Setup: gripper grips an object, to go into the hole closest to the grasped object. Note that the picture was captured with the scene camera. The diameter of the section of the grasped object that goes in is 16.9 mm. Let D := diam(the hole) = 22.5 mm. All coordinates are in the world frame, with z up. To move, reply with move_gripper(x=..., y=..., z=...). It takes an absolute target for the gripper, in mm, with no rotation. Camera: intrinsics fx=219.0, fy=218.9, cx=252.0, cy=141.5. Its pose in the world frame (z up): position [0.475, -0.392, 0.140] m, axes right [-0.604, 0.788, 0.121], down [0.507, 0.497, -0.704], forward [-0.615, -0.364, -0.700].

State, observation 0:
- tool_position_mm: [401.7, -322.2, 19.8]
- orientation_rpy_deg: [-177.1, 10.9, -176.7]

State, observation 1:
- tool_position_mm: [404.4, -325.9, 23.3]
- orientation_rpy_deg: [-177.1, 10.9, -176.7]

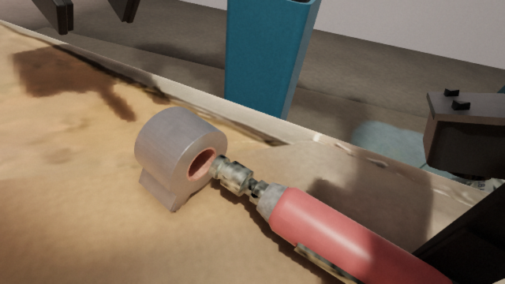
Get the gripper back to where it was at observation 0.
move_gripper(x=401.7, y=-322.2, z=19.8)

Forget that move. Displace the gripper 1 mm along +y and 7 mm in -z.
move_gripper(x=404.4, y=-324.9, z=16.3)
